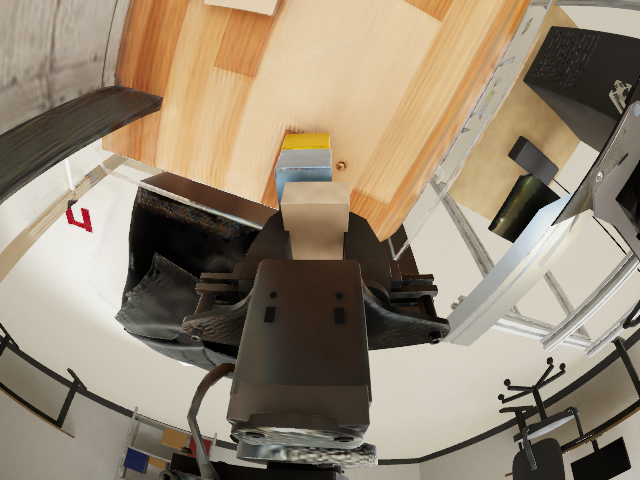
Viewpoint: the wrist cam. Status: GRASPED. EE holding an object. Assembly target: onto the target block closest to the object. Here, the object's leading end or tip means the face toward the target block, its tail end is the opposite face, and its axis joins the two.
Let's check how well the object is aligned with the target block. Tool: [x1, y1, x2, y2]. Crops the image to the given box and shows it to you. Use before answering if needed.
[240, 120, 430, 310]
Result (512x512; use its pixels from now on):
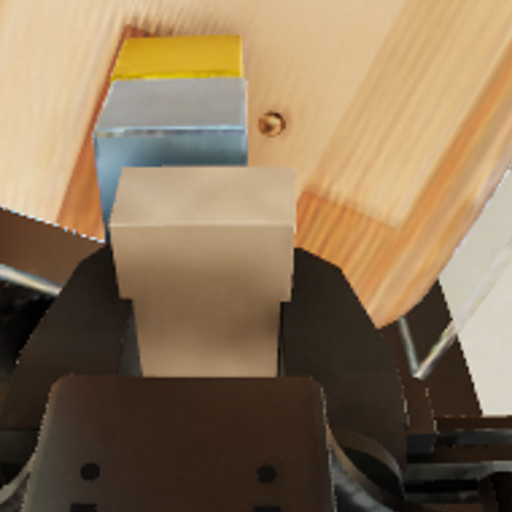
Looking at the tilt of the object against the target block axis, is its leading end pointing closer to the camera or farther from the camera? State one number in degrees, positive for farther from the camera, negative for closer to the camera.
-11
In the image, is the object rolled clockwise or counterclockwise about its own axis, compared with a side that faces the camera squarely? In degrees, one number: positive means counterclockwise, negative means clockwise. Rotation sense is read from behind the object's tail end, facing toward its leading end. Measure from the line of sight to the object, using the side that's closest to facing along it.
3
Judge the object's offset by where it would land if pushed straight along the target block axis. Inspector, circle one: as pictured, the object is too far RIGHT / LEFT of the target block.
Right
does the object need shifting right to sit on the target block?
no
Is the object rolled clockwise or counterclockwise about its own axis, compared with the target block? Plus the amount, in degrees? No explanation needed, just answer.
clockwise, 1°
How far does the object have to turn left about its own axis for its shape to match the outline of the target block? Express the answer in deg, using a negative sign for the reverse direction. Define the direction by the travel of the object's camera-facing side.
1
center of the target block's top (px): (177, 266)
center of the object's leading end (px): (213, 289)
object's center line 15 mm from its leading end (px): (210, 349)
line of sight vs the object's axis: 46°
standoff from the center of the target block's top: 7.0 mm
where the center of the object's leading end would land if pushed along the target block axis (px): (214, 269)
